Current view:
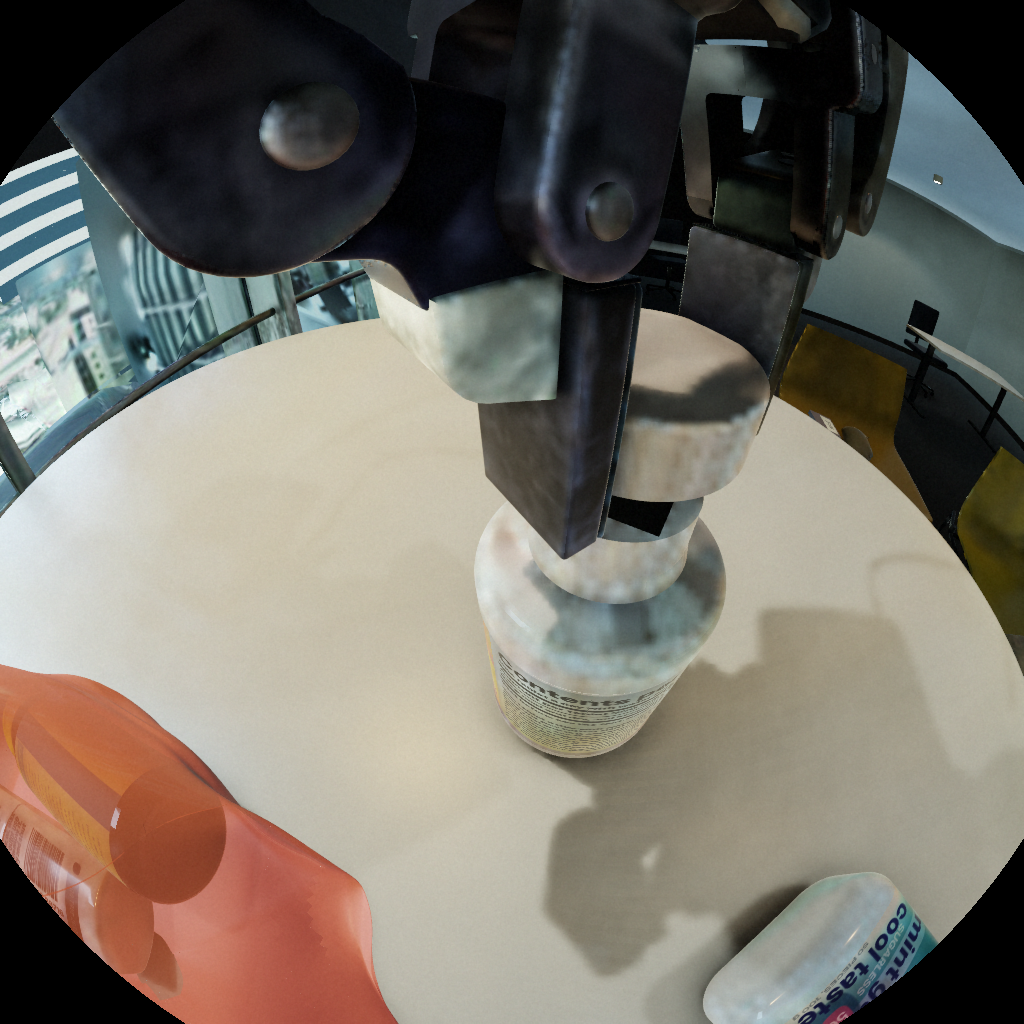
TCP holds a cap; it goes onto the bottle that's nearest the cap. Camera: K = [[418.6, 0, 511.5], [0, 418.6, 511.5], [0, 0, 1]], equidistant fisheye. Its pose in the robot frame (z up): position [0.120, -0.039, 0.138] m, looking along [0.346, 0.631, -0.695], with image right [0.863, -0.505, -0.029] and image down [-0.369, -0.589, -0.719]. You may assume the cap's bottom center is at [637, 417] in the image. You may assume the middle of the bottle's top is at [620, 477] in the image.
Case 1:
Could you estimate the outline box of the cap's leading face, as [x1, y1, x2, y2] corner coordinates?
[522, 362, 747, 501]

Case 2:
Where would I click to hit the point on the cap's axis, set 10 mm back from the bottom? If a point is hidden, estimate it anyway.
[646, 366]

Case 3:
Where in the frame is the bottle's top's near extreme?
[607, 540]

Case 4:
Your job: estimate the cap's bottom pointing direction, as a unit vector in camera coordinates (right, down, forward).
[0.05, 0.66, 0.75]

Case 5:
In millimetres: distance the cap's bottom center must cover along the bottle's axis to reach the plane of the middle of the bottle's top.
10.2 mm

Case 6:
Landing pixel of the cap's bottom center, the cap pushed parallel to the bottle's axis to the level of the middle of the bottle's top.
[629, 464]

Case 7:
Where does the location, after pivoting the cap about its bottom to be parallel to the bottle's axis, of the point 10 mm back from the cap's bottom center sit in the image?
[646, 364]

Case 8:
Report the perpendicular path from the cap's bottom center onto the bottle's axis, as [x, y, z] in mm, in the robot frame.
[-4.0, -1.9, 0.0]

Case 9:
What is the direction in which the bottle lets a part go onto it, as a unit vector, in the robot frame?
[0.00, 0.00, -1.00]

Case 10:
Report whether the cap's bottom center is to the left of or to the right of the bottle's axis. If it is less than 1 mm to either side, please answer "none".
right

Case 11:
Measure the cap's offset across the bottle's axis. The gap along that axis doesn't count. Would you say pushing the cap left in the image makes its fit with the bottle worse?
No

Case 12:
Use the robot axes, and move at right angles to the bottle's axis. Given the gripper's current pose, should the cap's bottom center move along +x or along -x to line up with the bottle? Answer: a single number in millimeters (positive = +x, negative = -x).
-4.0

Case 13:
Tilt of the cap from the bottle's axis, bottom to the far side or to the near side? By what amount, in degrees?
far side, 5 degrees

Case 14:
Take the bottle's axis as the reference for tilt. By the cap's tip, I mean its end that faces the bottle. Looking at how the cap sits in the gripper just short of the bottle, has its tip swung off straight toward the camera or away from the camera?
Its tip has swung 5° away from the camera.

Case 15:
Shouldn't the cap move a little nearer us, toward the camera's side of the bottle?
Yes

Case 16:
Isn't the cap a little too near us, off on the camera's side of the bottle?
No

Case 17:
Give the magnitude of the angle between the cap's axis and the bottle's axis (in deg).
5 degrees
